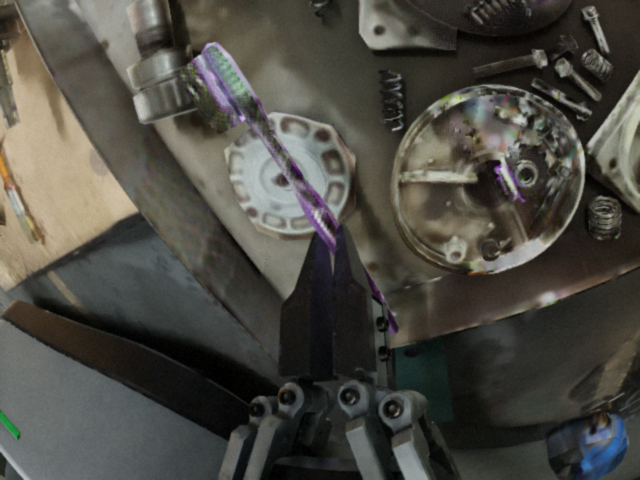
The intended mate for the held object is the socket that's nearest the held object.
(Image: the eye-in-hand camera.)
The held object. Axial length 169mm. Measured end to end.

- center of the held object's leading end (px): (394, 332)
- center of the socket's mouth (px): (412, 352)
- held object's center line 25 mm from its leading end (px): (380, 310)
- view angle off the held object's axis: 34°
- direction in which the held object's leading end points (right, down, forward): [0.47, 0.68, 0.56]
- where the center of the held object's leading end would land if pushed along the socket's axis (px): (402, 354)
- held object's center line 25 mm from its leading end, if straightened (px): (384, 304)
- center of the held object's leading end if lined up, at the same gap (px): (405, 330)
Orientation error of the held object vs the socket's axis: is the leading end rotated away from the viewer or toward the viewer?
away
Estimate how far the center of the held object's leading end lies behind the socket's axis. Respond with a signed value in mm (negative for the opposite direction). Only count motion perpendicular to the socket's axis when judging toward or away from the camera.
1.1
